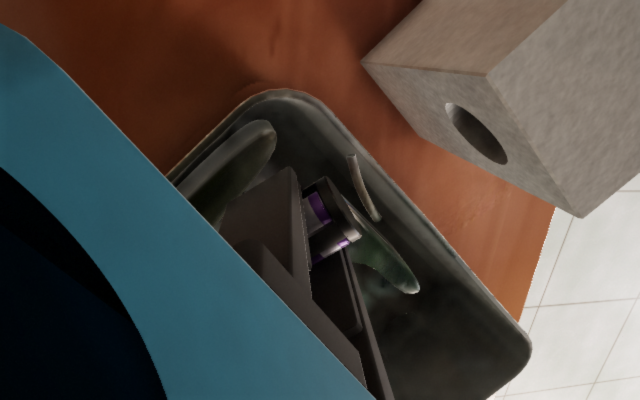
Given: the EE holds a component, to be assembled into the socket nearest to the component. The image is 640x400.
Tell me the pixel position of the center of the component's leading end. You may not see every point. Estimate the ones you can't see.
(344, 205)
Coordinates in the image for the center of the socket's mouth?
(475, 134)
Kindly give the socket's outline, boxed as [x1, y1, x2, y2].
[445, 102, 507, 164]
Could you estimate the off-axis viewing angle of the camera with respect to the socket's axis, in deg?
75°
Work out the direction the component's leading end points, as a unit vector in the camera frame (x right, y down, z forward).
[0.85, -0.51, -0.15]
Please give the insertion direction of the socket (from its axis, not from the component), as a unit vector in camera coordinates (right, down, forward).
[0.73, -0.67, -0.13]
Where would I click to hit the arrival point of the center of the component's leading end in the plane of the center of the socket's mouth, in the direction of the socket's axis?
(452, 107)
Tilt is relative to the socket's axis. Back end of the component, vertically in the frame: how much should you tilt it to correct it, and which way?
11°, down
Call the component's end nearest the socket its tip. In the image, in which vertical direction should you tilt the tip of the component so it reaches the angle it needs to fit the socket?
Up
